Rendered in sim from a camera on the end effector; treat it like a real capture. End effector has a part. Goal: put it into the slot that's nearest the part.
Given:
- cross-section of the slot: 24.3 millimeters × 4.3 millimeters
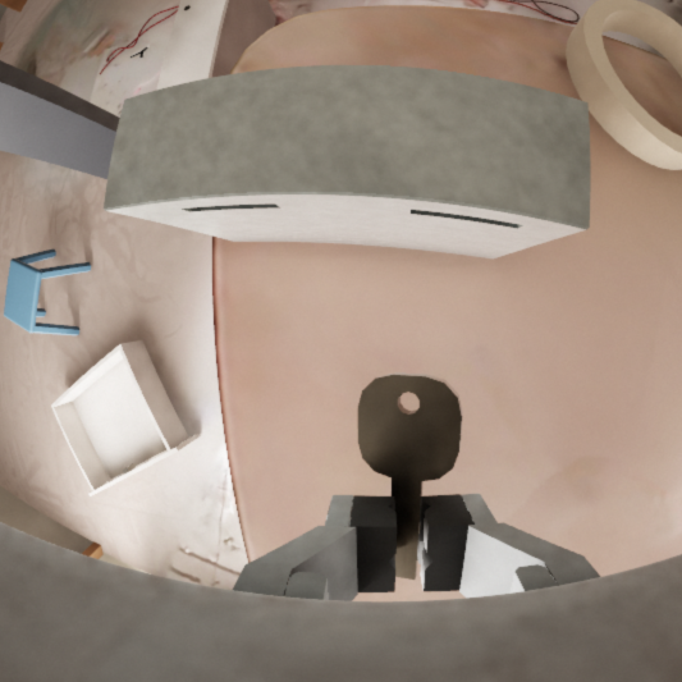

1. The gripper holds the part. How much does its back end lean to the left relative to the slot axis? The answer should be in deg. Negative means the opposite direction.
-5
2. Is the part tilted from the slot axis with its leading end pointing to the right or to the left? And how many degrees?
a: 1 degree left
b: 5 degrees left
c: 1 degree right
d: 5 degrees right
b
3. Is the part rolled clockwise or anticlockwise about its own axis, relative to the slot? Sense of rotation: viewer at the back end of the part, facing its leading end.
anticlockwise
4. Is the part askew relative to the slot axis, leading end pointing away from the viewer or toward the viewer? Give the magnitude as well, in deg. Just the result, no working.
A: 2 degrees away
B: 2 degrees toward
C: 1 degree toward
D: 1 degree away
A
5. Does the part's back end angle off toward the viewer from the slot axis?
yes
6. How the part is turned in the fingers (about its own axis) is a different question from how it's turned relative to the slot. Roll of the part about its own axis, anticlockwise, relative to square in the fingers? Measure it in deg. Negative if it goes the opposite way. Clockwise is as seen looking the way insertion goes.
17
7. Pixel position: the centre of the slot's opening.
(467, 218)
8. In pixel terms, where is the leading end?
(410, 374)
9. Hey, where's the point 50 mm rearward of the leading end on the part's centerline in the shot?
(403, 564)
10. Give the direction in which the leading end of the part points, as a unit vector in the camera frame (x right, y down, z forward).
[0.01, -0.98, -0.18]
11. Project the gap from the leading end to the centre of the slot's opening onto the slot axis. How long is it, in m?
0.035 m
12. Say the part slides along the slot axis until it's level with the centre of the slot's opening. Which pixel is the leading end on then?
(425, 211)
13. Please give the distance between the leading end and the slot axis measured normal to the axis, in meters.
0.009 m
